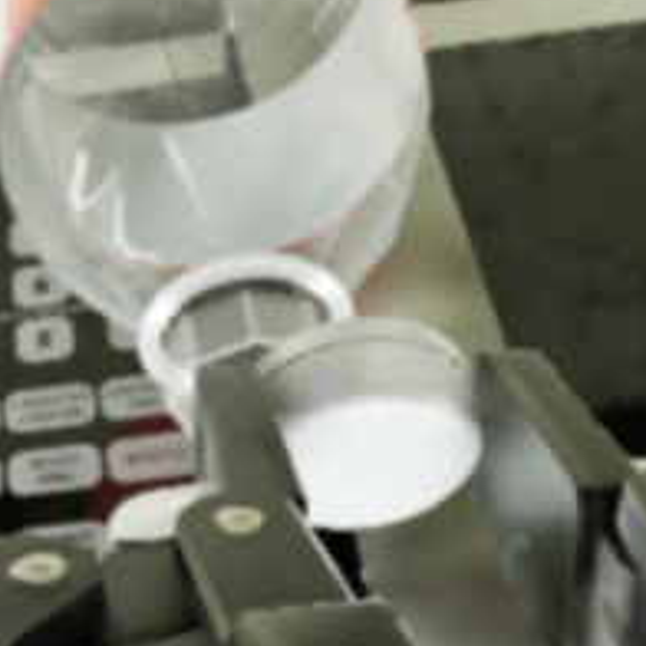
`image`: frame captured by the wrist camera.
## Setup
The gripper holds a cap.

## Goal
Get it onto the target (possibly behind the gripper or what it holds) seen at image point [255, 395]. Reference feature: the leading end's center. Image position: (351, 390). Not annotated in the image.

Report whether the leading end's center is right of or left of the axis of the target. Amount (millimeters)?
Right, 11.7 mm

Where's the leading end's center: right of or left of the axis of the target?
Right

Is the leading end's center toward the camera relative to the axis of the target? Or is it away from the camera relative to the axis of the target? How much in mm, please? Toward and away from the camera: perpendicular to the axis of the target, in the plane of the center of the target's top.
Toward, 3.1 mm

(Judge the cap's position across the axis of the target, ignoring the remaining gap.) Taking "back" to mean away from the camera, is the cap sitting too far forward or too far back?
too far forward
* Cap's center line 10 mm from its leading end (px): (365, 456)
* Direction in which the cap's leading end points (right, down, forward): [-0.06, -0.77, 0.64]
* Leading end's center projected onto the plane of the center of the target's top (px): (343, 361)
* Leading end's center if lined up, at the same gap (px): (261, 425)
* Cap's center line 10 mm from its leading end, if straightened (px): (367, 456)
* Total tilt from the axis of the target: 1°
